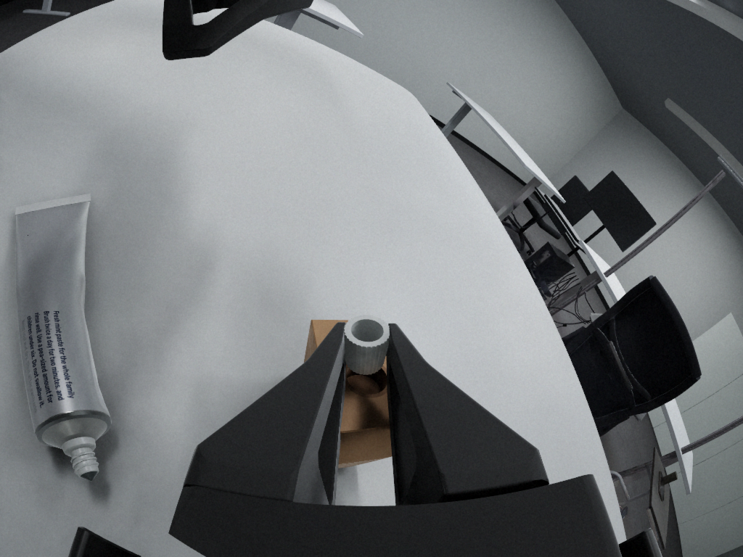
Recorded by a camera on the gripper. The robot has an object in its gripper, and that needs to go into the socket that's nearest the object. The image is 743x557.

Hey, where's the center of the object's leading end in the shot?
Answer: [364, 361]

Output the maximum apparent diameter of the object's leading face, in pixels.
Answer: 39 px

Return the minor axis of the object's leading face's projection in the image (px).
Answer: 29 px

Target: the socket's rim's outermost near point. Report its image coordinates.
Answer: [361, 392]

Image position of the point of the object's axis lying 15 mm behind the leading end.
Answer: [367, 332]

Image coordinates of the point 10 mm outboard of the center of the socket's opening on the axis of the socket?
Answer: [373, 360]

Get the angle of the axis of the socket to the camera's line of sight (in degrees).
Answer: 40 deg

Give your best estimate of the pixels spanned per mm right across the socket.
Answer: 2.6

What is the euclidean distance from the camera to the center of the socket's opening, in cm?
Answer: 12.8 cm

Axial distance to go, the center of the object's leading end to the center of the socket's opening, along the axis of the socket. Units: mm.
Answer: 8.5 mm

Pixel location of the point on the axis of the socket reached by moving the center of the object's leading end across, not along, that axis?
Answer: [372, 363]

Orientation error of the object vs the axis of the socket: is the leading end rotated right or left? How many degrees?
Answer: Right, 10 deg

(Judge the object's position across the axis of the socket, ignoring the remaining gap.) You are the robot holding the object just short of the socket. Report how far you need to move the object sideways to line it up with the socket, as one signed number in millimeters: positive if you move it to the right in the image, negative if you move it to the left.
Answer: +3.1 mm

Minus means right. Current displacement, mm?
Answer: 3.1 mm

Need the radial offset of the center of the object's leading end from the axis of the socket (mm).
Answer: 3.1 mm
